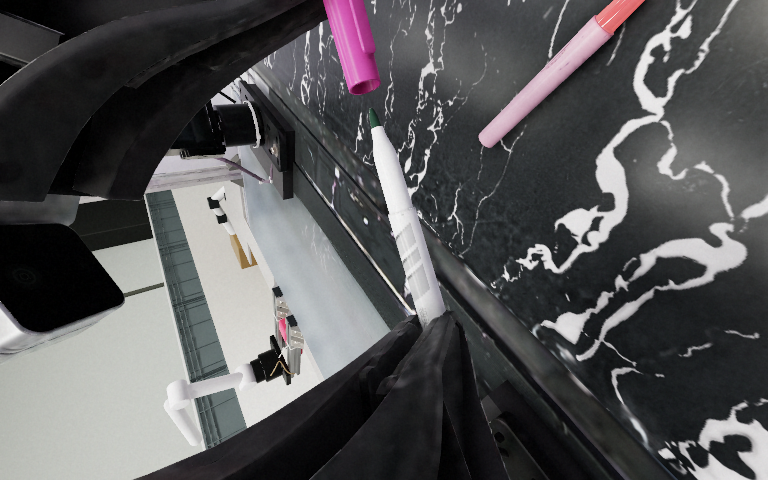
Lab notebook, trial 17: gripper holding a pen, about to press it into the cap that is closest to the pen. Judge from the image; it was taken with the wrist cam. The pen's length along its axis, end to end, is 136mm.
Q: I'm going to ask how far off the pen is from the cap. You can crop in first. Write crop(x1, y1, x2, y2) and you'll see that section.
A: crop(300, 60, 430, 190)
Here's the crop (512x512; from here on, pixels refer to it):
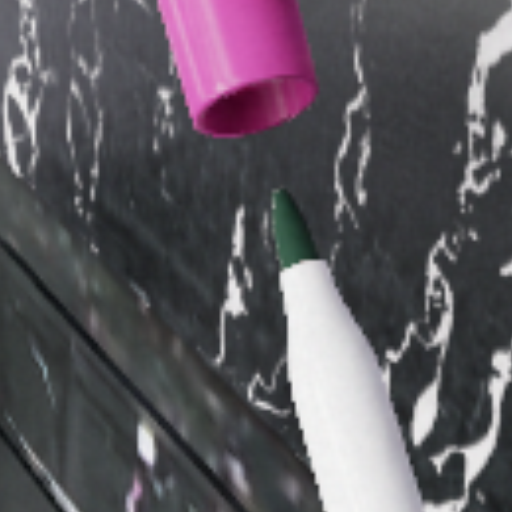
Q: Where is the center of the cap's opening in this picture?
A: [256, 107]
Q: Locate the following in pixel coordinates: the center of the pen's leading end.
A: [279, 189]
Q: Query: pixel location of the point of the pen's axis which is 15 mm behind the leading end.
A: [330, 360]
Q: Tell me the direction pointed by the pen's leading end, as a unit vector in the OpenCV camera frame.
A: [-0.29, -0.95, -0.10]
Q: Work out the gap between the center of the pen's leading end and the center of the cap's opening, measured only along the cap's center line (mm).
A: 6
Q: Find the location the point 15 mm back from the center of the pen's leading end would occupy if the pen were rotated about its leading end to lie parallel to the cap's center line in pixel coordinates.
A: [326, 361]
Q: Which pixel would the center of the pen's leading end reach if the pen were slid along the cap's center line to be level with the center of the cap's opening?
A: [261, 122]
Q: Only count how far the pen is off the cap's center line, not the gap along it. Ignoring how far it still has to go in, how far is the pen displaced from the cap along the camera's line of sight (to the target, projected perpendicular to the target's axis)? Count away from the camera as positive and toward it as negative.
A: +3 mm
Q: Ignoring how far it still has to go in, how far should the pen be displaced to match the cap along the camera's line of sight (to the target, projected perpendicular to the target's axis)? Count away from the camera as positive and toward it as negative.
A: -3 mm
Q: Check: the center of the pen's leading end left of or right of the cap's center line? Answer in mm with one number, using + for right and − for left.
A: 0
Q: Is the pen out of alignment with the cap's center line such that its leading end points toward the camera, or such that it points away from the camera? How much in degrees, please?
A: 1 deg toward
